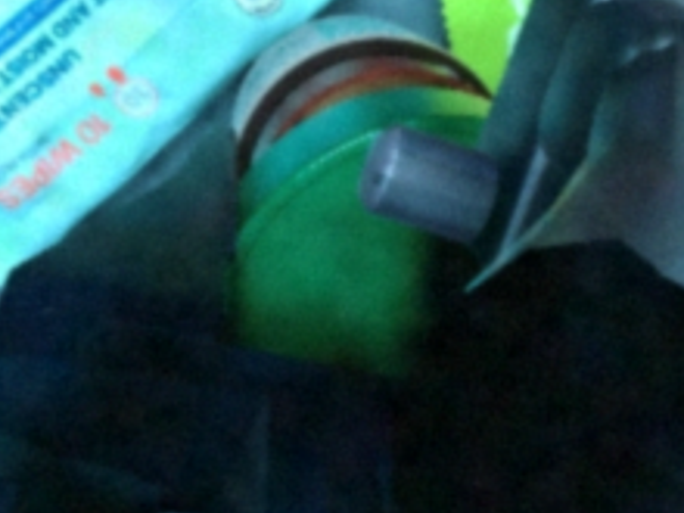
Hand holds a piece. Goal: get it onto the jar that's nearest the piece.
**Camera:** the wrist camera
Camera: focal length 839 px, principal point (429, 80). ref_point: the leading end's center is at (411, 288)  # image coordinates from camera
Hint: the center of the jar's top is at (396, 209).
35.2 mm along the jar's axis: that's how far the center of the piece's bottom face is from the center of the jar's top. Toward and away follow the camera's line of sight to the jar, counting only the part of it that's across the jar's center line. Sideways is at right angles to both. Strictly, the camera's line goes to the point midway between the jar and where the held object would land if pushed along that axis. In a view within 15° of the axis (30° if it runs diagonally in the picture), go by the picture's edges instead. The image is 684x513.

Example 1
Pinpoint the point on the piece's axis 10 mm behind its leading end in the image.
(425, 314)
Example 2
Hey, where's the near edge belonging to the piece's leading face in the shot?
(315, 113)
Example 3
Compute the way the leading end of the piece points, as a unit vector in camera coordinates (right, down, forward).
[-0.23, -0.16, 0.96]
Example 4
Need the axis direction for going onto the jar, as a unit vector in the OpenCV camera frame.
[-0.22, -0.17, 0.96]
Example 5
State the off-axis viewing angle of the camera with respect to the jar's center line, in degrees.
21.5
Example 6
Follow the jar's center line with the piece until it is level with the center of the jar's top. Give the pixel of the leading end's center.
(376, 218)
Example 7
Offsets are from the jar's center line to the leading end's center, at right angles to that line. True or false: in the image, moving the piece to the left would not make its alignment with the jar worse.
False
